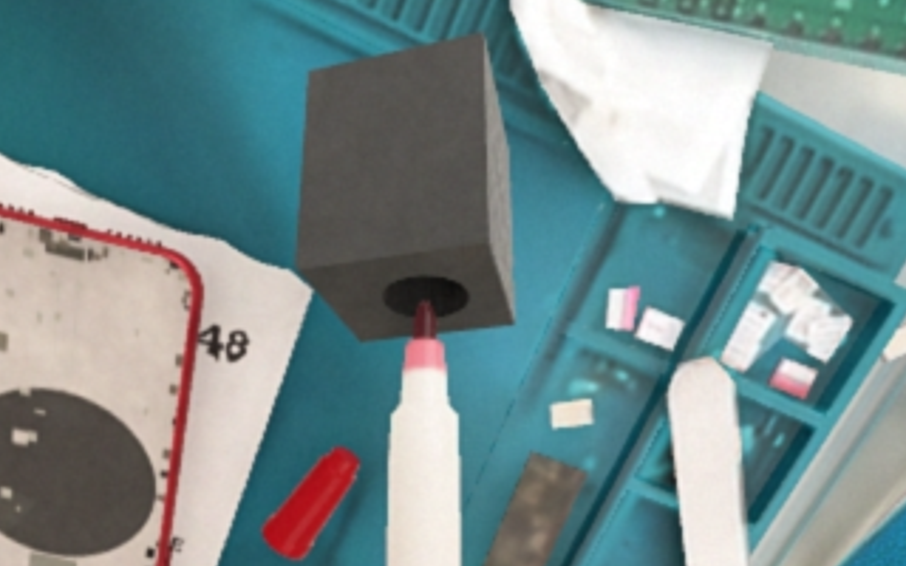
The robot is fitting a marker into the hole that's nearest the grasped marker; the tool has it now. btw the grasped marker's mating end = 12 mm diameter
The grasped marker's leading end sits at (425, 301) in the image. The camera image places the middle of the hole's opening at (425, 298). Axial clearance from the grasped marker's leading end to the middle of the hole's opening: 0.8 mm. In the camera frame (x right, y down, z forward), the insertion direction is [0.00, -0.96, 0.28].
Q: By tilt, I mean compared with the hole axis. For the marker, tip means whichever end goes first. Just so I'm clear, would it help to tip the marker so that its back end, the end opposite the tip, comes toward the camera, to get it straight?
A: Yes
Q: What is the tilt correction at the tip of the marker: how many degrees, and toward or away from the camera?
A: 4° away from the camera
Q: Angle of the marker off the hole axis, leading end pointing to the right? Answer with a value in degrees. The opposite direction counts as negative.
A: 0
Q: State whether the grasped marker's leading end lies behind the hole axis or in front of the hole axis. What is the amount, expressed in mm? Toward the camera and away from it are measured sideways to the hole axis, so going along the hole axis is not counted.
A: 0 mm
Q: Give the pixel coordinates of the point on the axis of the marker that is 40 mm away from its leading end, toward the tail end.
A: (423, 522)
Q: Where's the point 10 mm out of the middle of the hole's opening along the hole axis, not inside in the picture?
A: (425, 348)
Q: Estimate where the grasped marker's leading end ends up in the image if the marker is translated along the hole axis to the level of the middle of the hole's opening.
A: (425, 297)
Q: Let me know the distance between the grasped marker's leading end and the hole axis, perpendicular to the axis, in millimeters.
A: 0 mm
